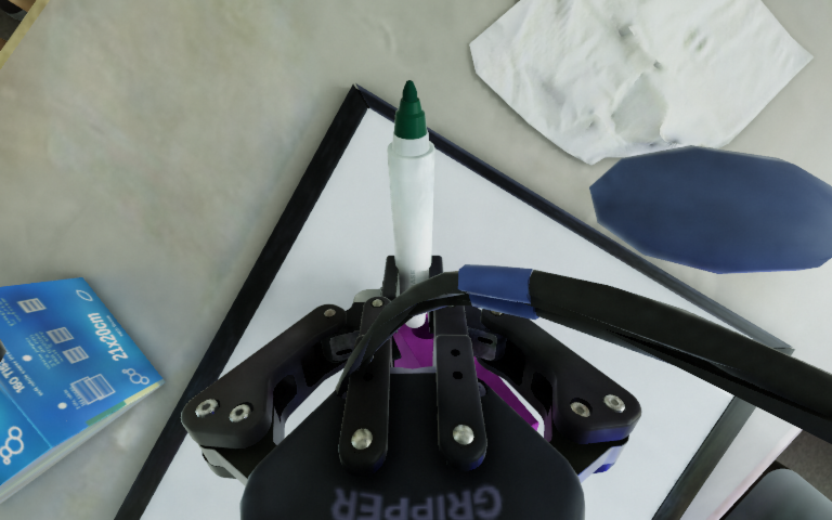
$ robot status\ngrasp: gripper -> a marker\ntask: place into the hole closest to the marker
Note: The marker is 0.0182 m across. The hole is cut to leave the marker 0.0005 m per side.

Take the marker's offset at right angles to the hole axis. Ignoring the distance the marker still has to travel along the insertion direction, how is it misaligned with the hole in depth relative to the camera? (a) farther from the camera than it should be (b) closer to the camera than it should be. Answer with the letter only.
a

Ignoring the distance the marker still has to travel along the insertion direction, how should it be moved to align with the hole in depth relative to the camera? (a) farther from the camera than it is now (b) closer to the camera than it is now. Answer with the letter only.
b

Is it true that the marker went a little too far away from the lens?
Yes

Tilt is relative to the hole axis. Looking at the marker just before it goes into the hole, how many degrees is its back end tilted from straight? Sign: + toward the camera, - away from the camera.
+16°

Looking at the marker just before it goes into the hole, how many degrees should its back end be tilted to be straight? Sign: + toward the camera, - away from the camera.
-16°

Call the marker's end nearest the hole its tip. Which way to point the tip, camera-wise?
Toward the camera.

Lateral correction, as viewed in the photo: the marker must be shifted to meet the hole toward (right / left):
Right

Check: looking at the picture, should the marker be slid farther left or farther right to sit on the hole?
Farther right
